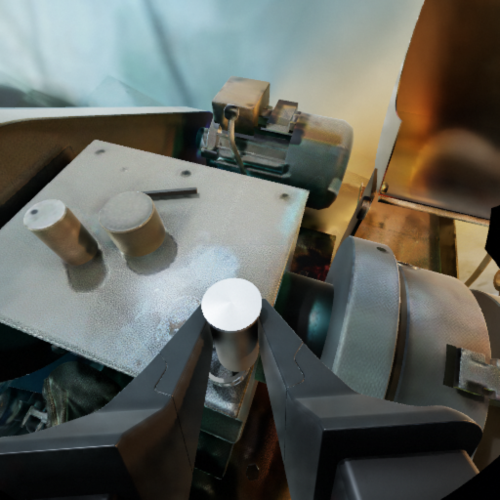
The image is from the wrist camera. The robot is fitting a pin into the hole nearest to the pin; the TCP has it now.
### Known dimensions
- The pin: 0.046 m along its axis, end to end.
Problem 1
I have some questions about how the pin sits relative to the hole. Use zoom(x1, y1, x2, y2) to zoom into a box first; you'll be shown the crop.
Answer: zoom(190, 280, 300, 390)
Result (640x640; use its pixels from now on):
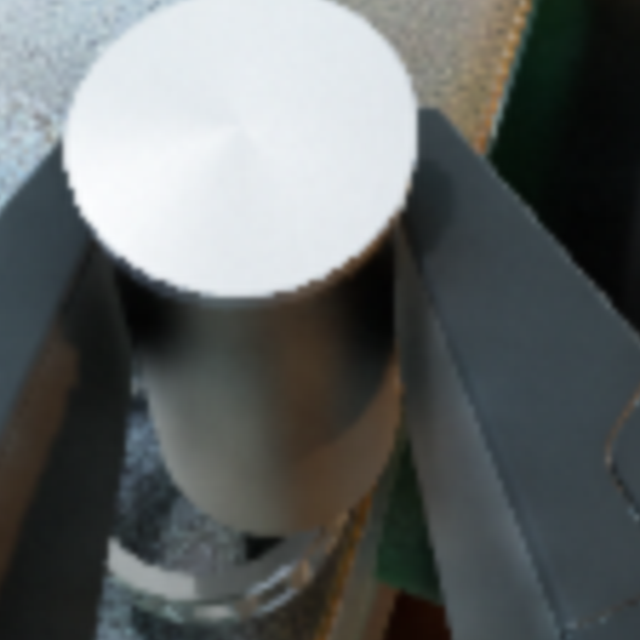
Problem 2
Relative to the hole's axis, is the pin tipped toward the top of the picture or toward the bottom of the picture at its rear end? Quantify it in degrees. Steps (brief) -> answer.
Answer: Bottom at x=278, y=413
30 mm back along its center line: x=256, y=245
If it were straight, that would be at x=259, y=308
The difference has a component of 64.5 px toward the top of the picture
At about 14.6 px/mm, that's 64.5 / 14.6 = 4.4 mm
Its rear end leans asin(4.4 / 30) = 8° that way, so its bottom points toward the bottom of the picture
=> Up, 8 degrees
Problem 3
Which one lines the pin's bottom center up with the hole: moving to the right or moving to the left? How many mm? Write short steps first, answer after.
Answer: Bottom at x=278, y=413, hole at x=202, y=441
Gap along the axis ≈ 2.0 mm
Pushed straight in, it lands at x=279, y=419
Its miss has a component of 75.8 px to the right
Scale that way ≈ 11.98 px/mm
Offset = 75.8 / 11.98 = 6.3 mm
=> Left, 6.3 mm
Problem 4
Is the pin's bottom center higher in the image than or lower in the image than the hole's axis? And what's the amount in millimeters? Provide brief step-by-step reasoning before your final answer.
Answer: Bottom at x=278, y=413, hole at x=202, y=441
Gap along the axis ≈ 2.0 mm
Pushed straight in, it lands at x=279, y=419
Its miss has a component of 22.0 px toward the top of the picture
Scale that way ≈ 12.51 px/mm
Offset = 22.0 / 12.51 = 1.8 mm
=> Higher, 1.8 mm
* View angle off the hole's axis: 13 degrees
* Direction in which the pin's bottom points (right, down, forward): [0.02, 0.66, 0.75]
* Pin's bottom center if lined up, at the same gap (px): x=200, y=436
